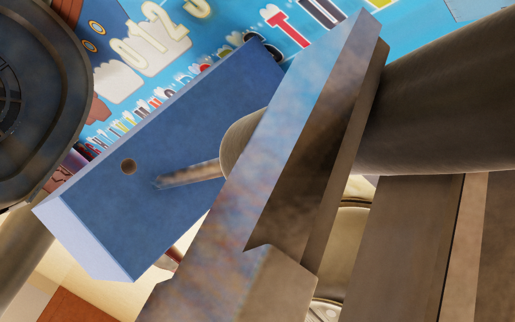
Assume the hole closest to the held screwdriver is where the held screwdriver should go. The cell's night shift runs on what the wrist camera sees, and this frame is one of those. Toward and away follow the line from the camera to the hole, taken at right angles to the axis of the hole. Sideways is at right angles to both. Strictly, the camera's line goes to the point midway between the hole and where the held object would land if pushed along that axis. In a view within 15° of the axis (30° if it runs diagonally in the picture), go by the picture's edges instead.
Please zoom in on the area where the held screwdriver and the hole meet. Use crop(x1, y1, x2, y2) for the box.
crop(90, 140, 190, 240)
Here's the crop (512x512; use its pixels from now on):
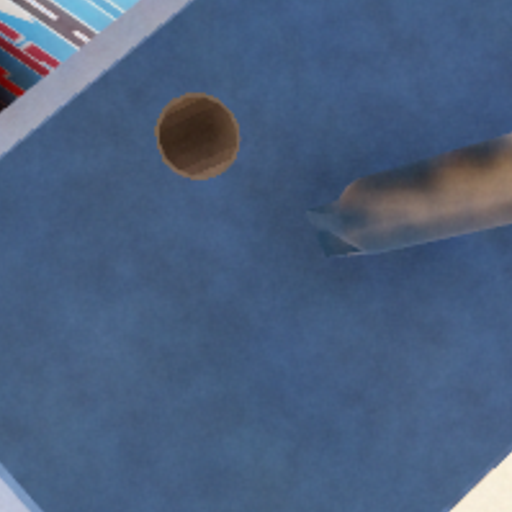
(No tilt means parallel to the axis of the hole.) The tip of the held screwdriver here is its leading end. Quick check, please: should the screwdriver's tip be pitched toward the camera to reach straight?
Yes
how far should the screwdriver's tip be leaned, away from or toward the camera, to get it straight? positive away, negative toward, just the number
-2.3°
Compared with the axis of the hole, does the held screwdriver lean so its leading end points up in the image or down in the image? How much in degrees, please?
1.4° up
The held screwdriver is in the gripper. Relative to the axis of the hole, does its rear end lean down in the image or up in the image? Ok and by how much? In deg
1.4° down
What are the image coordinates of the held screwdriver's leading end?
(321, 227)
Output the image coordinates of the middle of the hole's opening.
(198, 136)
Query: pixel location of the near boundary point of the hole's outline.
(161, 150)
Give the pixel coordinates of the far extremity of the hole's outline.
(234, 122)
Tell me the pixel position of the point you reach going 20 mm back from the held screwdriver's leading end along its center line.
(425, 201)
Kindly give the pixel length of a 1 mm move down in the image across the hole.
14.7
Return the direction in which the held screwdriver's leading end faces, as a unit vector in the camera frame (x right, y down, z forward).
[-0.46, 0.11, 0.88]
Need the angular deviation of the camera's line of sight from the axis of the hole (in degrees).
18.7
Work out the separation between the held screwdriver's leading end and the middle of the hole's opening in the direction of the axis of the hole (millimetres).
16.3
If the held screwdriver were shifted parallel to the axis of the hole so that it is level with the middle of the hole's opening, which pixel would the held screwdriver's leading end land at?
(241, 255)
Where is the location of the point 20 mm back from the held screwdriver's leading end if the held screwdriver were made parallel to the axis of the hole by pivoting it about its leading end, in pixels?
(434, 188)
